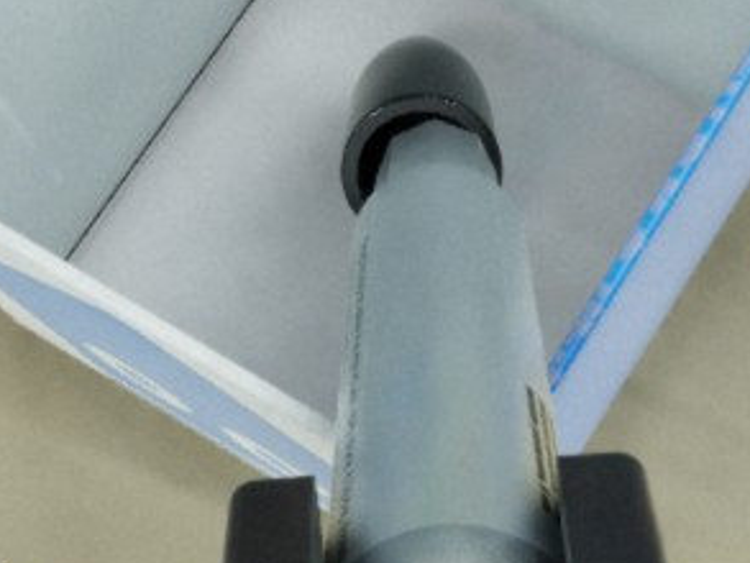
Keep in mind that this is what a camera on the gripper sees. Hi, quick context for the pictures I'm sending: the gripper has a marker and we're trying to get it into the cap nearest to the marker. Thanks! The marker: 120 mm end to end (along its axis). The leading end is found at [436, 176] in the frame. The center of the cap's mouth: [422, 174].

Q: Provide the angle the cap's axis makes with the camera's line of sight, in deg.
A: 18°
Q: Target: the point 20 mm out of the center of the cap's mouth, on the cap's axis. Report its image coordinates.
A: [423, 224]
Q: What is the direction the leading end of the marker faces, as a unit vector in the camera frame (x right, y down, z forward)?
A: [0.00, -0.38, 0.92]
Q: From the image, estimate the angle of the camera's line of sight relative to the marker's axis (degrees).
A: 19°
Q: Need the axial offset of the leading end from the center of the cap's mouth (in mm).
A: 0.6 mm
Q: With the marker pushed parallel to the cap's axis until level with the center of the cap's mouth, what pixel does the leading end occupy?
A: [436, 175]
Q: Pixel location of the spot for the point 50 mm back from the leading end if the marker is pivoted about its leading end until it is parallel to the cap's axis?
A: [444, 321]
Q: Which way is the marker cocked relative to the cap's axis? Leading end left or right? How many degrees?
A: right, 1°
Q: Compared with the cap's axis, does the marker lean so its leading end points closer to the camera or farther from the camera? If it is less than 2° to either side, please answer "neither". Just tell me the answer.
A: neither
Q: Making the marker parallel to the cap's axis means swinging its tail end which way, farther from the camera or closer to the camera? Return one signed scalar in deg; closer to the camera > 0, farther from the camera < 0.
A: +1
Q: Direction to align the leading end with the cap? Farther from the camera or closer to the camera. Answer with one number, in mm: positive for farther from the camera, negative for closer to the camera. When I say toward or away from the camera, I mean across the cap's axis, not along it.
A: -0.3
